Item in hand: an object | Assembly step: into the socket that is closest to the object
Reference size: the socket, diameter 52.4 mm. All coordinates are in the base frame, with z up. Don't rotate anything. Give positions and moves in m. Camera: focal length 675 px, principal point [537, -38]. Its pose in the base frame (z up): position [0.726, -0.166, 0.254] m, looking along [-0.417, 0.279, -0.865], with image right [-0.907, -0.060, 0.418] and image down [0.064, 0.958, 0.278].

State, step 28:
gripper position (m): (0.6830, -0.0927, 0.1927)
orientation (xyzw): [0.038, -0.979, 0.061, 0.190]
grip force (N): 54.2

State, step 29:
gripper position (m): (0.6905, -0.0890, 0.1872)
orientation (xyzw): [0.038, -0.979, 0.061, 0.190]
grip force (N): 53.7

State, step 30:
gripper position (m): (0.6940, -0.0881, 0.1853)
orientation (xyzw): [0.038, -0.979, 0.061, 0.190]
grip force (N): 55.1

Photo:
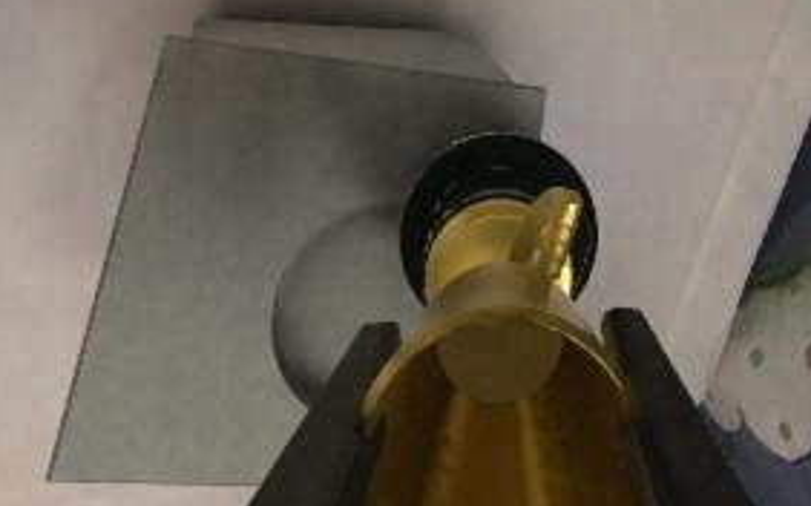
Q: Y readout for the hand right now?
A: -0.0881

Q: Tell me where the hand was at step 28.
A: (0.6830, -0.0927, 0.1927)
